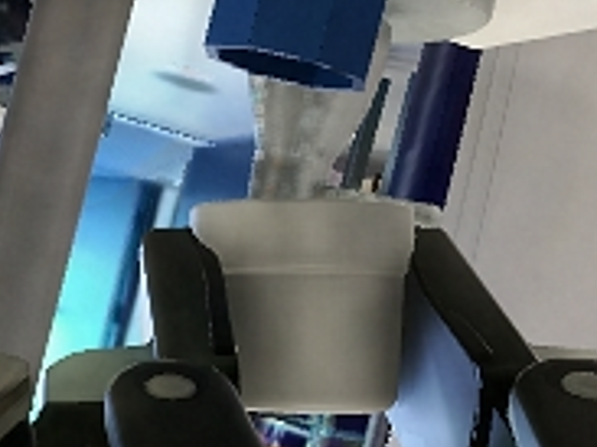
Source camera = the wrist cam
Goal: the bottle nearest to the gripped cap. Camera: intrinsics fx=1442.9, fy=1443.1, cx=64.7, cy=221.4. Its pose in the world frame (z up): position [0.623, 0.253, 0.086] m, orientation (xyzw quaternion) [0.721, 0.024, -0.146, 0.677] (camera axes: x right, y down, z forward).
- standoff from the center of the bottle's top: 15.2 mm
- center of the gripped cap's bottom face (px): (301, 207)

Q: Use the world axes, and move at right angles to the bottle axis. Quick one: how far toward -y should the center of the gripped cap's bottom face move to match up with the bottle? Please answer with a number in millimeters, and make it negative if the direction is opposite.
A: 0.1

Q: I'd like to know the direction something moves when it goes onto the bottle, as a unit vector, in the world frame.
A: [0.00, 0.00, -1.00]
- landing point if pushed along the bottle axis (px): (332, 80)

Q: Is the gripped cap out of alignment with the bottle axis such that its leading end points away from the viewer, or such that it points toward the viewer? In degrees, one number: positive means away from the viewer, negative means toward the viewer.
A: 0
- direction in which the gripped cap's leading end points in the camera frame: [0.01, -1.00, 0.07]

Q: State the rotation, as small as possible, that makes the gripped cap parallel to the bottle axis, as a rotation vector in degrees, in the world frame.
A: [0, -13, 0]
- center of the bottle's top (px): (284, 69)
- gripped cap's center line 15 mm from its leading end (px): (301, 337)

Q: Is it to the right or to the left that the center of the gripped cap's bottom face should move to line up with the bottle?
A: left

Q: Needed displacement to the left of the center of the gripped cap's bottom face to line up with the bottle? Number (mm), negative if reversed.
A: 5.6
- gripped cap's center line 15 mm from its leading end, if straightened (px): (270, 333)

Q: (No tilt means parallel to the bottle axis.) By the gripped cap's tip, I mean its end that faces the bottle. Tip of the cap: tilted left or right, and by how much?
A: Left by 13°

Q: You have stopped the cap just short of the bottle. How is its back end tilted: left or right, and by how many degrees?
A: Right, 13°
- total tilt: 13 degrees
